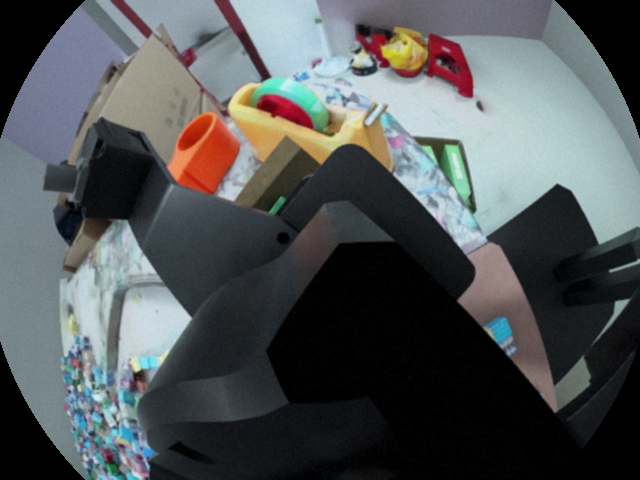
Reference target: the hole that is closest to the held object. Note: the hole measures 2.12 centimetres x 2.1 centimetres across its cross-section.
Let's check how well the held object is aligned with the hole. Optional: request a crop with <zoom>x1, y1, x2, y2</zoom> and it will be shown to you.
<zoom>220, 160, 320, 260</zoom>
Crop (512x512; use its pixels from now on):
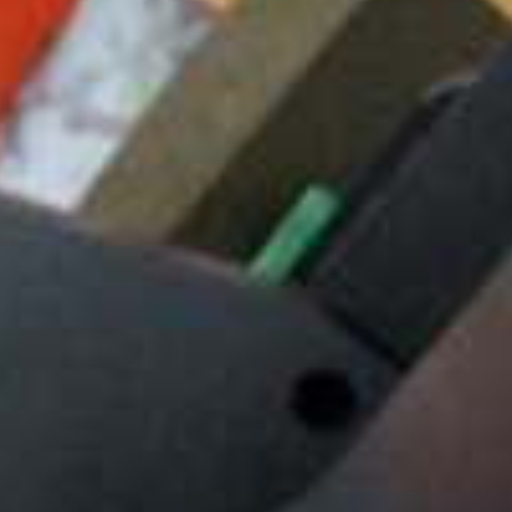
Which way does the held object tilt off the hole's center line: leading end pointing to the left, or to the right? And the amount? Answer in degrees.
4° left
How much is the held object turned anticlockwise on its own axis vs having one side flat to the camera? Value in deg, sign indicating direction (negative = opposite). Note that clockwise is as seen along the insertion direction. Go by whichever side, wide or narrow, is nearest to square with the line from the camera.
15
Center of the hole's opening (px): (305, 248)
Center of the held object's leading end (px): (307, 250)
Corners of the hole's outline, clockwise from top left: (309, 178), (385, 213), (302, 311), (221, 287)
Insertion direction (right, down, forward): [-0.62, -0.69, 0.37]
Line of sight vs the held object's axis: 59°
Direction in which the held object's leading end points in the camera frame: [-0.68, -0.66, 0.32]
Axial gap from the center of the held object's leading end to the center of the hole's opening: 2.9 mm
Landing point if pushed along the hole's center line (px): (296, 238)
